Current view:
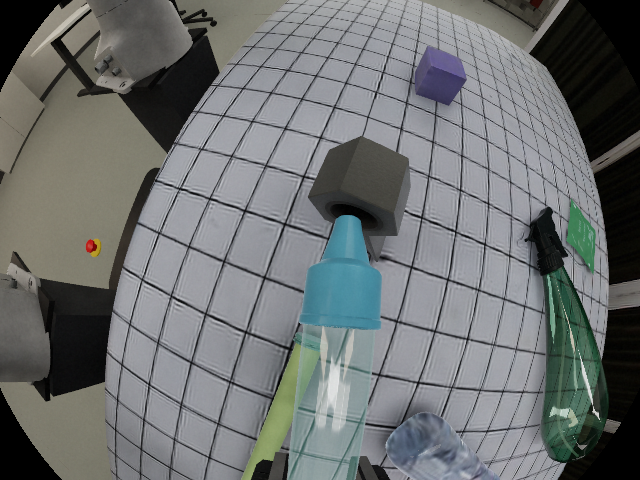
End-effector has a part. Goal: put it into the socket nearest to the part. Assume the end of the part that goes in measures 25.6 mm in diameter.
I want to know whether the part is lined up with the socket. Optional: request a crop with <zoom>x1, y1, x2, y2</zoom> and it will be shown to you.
<zoom>170, 10, 510, 350</zoom>
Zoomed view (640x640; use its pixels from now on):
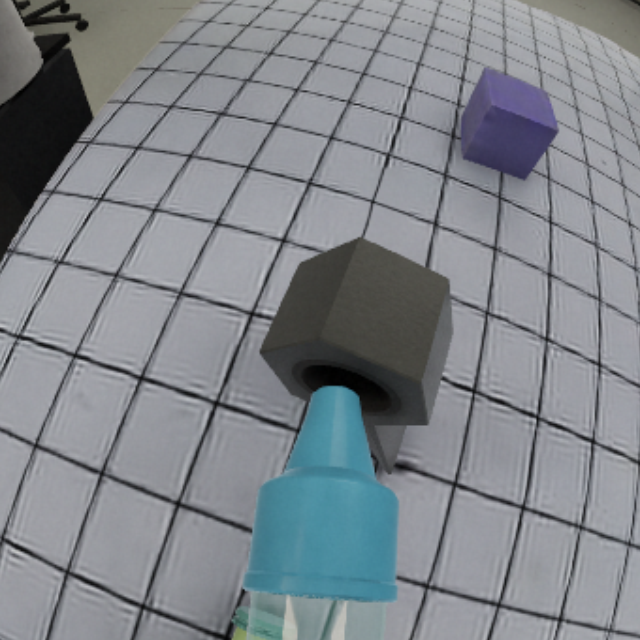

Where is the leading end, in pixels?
x=335, y=394

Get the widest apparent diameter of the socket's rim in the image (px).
96 px

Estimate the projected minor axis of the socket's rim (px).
35 px

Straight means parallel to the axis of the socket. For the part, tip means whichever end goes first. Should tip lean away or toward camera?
toward

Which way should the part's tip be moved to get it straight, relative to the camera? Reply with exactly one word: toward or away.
toward

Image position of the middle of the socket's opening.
x=345, y=390

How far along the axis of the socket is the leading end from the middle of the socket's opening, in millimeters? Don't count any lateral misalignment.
9.0 mm

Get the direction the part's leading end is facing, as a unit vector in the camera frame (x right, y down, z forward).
[0.11, -0.93, 0.36]

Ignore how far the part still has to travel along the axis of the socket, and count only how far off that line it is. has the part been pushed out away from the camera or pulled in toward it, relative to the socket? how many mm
pulled in toward the camera, 17.5 mm

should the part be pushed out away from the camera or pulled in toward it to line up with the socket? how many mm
pushed out away from the camera, 17.5 mm

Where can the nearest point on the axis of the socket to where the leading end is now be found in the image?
x=335, y=418

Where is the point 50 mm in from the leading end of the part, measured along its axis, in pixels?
x=318, y=607

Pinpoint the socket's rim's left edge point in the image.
x=300, y=373

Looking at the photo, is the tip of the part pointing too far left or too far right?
It's pointing too far left.

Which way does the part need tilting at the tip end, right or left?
Right

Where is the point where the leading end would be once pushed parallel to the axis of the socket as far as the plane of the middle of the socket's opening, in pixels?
x=347, y=363
